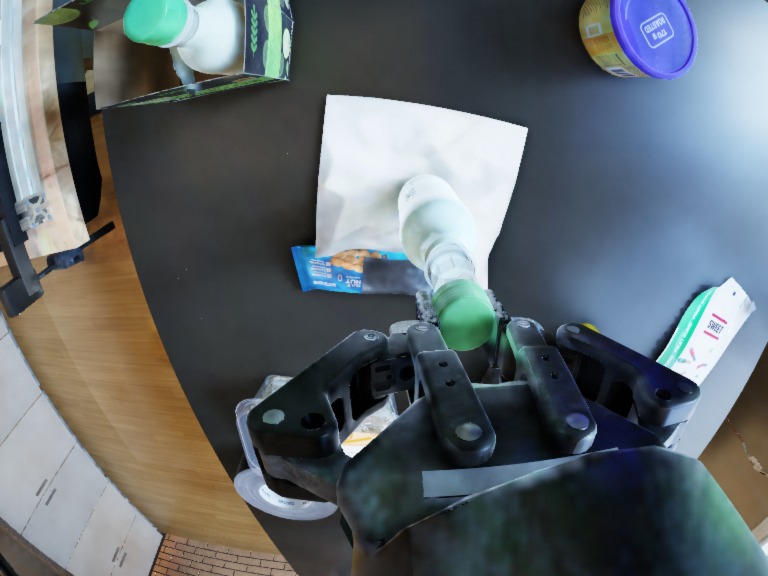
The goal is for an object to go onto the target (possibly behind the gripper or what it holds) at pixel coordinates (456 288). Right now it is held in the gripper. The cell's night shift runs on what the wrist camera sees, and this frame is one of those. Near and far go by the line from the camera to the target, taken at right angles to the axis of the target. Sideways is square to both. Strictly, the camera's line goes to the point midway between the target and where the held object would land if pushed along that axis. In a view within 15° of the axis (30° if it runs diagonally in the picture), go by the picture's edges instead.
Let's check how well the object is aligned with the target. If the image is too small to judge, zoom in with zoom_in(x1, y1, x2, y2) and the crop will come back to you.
zoom_in(400, 230, 500, 330)
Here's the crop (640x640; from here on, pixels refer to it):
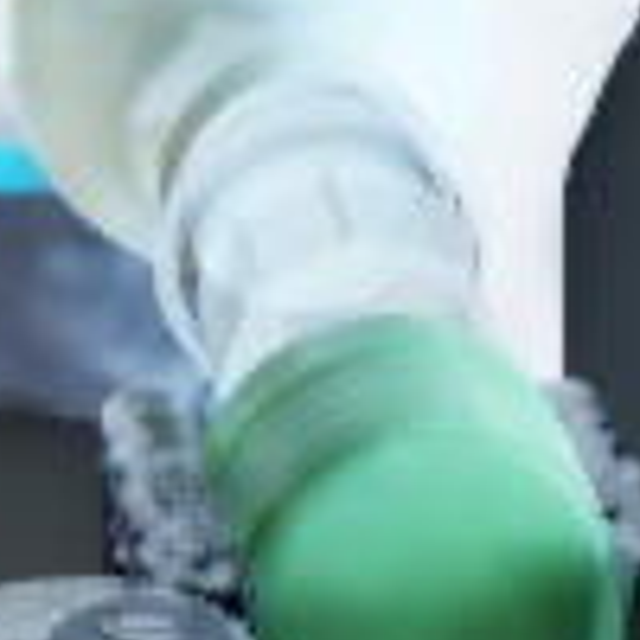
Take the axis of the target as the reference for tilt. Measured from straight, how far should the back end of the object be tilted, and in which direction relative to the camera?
3.7°, away from the camera
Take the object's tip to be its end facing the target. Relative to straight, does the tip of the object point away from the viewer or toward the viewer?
away
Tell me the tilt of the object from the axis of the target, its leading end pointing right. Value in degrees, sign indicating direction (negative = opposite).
-1.9
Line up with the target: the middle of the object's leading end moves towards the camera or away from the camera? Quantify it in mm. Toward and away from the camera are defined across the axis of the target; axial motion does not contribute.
Towards, 5 mm
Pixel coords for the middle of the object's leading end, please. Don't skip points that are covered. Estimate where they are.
(378, 487)
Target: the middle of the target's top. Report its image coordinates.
(363, 372)
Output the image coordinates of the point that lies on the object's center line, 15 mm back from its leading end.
(418, 594)
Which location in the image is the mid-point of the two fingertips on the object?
(340, 509)
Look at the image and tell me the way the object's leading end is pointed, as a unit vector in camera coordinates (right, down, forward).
[0.01, -0.40, 0.92]
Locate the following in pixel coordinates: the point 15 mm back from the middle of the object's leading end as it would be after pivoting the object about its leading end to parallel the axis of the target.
(415, 608)
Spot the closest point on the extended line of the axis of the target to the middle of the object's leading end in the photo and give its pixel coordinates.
(378, 415)
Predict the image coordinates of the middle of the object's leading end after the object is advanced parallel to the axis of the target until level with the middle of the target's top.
(364, 442)
